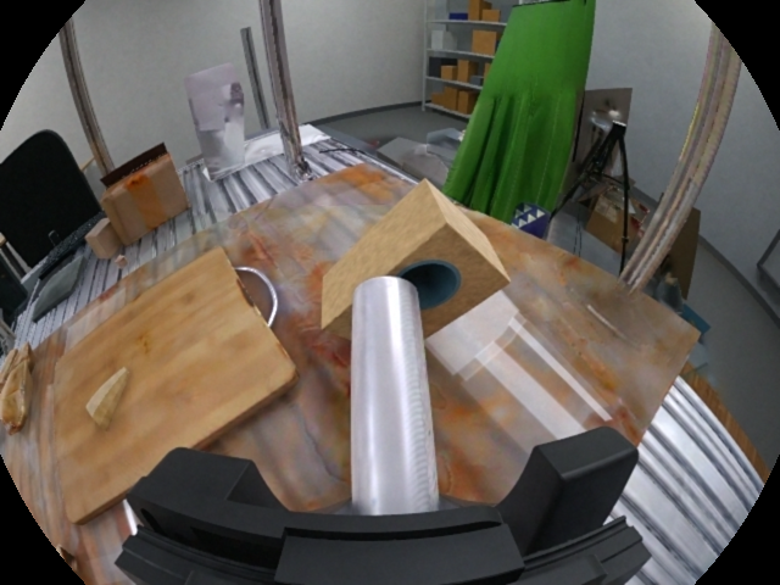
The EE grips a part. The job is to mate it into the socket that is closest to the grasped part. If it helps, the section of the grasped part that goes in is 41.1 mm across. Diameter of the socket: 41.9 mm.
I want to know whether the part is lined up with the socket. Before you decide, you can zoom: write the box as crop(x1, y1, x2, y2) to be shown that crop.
crop(230, 180, 600, 550)
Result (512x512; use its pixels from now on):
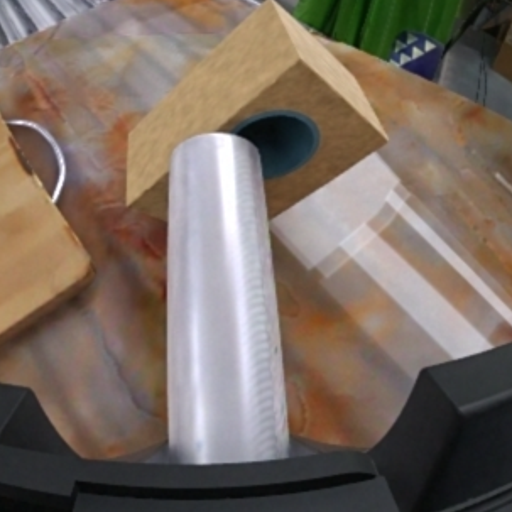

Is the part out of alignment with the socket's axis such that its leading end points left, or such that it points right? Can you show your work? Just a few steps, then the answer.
Leading end at (215,159)
50 mm back along its center line: (219,263)
If it were straight, that would be at (230,257)
The difference has a component of 12.6 px left
At about 2.55 px/mm, that's 12.6 / 2.55 = 4.9 mm
Its rear end leans asin(4.9 / 50) = 6° that way, so its leading end points right
Answer: right

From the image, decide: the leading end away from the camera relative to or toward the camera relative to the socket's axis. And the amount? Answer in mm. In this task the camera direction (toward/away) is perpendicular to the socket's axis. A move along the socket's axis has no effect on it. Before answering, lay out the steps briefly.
Leading end at (215,159), socket at (271,148)
Gap along the axis ≈ 3.9 mm
Pushed straight in, it lands at (214,153)
Its miss has a component of 7.2 px toward the camera
Scale that way ≈ 1.4 px/mm
Offset = 7.2 / 1.4 = 5.1 mm
Answer: toward, 5.1 mm

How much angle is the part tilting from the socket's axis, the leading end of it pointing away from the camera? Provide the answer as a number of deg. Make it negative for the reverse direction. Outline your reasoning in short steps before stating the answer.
If it were straight, the part would be seen about 49° from end-on
It's seen about 55° from end-on
Its rear end leans 55 - 49 = 6° away from the camera, so its leading end points toward the camera
Answer: -6
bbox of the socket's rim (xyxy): [227, 115, 313, 176]
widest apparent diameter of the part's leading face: 89 px
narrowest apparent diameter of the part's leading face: 51 px
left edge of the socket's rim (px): (228,157)
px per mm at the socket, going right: 2.1
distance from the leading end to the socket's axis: 27.3 mm
